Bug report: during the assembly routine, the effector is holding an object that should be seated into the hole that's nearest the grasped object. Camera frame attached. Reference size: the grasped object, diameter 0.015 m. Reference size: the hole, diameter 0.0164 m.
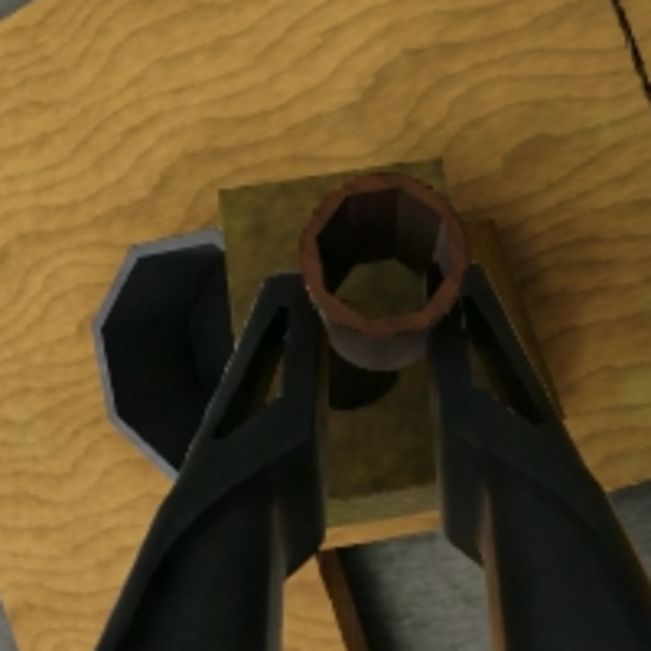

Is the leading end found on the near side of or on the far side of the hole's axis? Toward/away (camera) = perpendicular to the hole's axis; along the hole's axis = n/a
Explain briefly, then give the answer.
Leading end at (382,308), hole at (344,353)
Gap along the axis ≈ 21.1 mm
Pushed straight in, it lands at (381,363)
Its miss has a component of 10.7 px to the near side
Scale that way ≈ 6.77 px/mm
Offset = 10.7 / 6.77 = 1.6 mm
=> near side

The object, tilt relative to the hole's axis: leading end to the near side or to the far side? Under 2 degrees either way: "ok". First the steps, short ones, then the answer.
Leading end at (382,308)
30 mm back along its center line: (384,252)
If it were straight, that would be at (385,188)
The difference has a component of 61.2 px to the near side
At about 10.03 px/mm, that's 61.2 / 10.03 = 6.1 mm
Its rear end leans asin(6.1 / 30) = 12° that way, so its leading end points to the far side
=> far side

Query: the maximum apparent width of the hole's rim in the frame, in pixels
117

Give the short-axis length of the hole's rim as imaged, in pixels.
110

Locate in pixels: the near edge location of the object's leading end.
(384,371)

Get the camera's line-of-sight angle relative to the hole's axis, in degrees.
19
